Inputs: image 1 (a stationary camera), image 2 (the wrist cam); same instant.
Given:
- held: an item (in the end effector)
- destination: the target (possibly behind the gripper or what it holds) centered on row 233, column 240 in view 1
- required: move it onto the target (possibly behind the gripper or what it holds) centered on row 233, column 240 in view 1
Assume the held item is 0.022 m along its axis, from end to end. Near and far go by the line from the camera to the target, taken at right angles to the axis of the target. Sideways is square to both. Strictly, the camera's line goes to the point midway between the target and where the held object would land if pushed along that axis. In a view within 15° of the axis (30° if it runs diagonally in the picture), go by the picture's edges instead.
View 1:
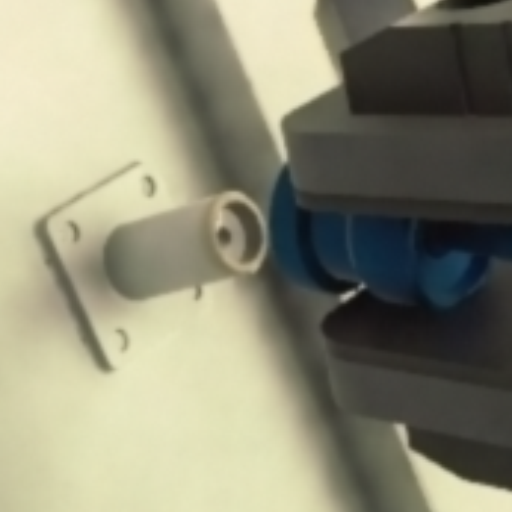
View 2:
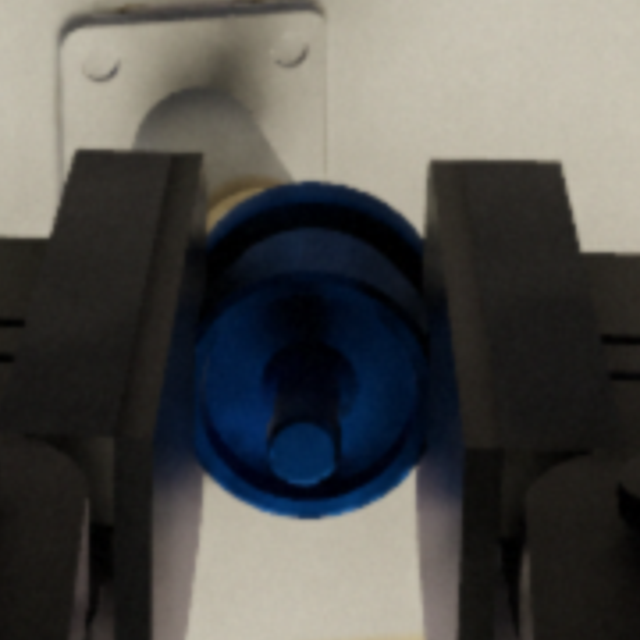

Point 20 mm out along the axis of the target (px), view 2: (339, 405)
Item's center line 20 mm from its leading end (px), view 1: (508, 237)
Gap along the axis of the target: 12 mm
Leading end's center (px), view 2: (315, 297)
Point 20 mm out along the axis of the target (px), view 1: (406, 192)

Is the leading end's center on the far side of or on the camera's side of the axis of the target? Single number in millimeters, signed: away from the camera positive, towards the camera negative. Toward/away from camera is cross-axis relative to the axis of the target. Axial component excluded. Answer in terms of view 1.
-2

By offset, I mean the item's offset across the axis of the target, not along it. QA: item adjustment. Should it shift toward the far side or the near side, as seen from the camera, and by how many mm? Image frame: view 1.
Far side, 2 mm
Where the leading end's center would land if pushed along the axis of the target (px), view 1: (222, 236)
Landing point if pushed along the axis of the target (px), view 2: (266, 210)
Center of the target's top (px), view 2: (254, 248)
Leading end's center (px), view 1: (316, 213)

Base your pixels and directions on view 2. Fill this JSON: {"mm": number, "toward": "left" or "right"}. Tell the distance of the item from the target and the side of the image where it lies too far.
{"mm": 2, "toward": "right"}

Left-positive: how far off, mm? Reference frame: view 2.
-2 mm
